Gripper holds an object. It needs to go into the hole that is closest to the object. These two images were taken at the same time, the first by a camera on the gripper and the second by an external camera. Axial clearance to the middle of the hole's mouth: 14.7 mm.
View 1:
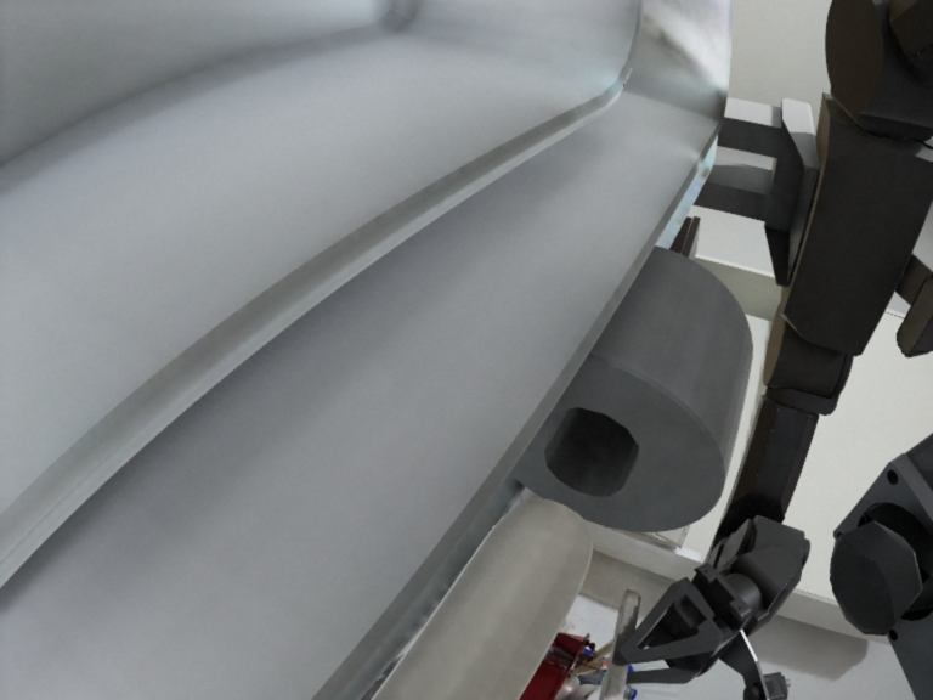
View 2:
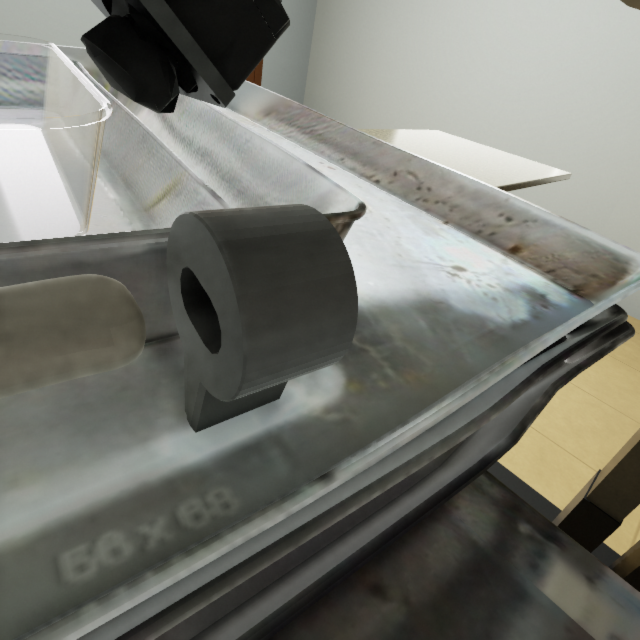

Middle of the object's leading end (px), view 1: (559, 519)
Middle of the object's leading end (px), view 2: (137, 312)

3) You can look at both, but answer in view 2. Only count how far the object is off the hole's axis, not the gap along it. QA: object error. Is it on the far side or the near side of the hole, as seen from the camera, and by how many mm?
Far side, 1 mm
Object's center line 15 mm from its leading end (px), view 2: (67, 329)

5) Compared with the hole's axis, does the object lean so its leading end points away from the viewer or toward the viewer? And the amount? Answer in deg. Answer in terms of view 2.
1.4° away
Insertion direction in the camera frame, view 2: [0.80, -0.22, 0.56]
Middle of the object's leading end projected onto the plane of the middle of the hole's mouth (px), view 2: (195, 301)
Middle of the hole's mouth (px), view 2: (199, 310)
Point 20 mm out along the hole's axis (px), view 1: (538, 550)

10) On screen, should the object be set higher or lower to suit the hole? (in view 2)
lower
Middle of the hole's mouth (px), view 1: (588, 457)

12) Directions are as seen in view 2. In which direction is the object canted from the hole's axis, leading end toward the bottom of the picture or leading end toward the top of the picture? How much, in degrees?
2.2° up

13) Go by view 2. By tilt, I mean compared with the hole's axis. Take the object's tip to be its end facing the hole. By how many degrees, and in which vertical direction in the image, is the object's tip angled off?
2.2° up
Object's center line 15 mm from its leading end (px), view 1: (513, 599)
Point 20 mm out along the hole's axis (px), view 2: (117, 327)
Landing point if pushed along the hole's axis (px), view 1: (595, 451)
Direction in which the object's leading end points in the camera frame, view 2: [0.78, -0.25, 0.58]

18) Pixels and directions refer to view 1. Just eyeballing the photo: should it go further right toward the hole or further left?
It should go further left.
